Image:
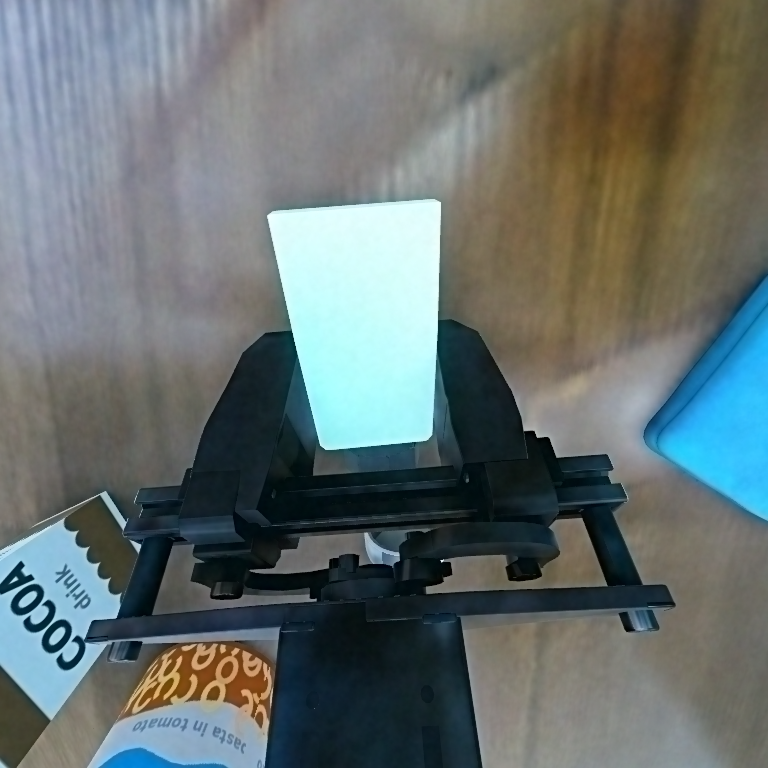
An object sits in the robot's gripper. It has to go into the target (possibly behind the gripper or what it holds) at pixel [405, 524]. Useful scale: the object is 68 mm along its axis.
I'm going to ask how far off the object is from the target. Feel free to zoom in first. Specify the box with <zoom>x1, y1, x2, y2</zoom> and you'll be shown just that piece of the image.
<zoom>230, 200, 690, 660</zoom>
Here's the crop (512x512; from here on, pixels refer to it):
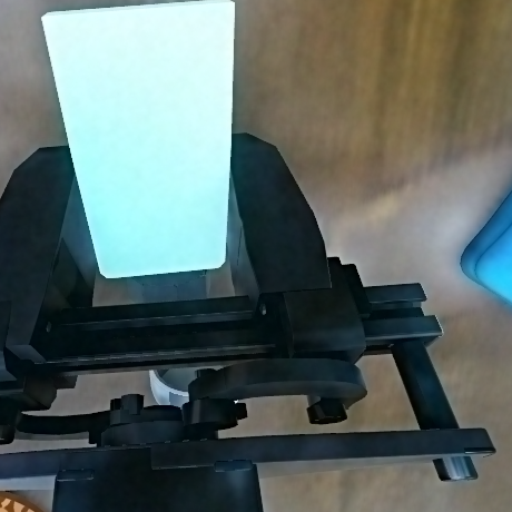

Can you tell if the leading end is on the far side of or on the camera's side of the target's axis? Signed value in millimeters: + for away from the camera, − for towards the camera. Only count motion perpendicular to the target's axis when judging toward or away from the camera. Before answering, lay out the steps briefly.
Leading end at [170, 291], target at [195, 361]
Gap along the axis ≈ 25.1 mm
Pushed straight in, it lands at [176, 370]
Its miss has a component of 7.5 px towards the camera
Scale that way ≈ 2.27 px/mm
Offset = 7.5 / 2.27 = 3.3 mm
=> -3.3

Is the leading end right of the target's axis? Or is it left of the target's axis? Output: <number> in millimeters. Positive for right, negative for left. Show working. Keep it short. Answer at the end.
Leading end at [170, 291], target at [195, 361]
Gap along the axis ≈ 25.1 mm
Pushed straight in, it lands at [176, 370]
Its miss has a component of 19.6 px left
Scale that way ≈ 3.44 px/mm
Offset = 19.6 / 3.44 = 5.7 mm
=> -5.7

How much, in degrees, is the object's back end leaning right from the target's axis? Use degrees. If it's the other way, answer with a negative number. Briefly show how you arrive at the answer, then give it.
Leading end at [170, 291]
50 mm back along its center line: [153, 100]
If it were straight, that would be at [155, 100]
The difference has a component of 1.7 px left
At about 4.26 px/mm, that's 1.7 / 4.26 = 0.4 mm
Its back end leans asin(0.4 / 50) = 0° that way
=> 0

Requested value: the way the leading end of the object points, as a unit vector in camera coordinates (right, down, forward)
[0.08, 0.96, 0.28]

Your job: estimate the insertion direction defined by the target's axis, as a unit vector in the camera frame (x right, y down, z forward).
[0.07, 0.96, 0.28]

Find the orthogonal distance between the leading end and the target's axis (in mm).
6.6 mm
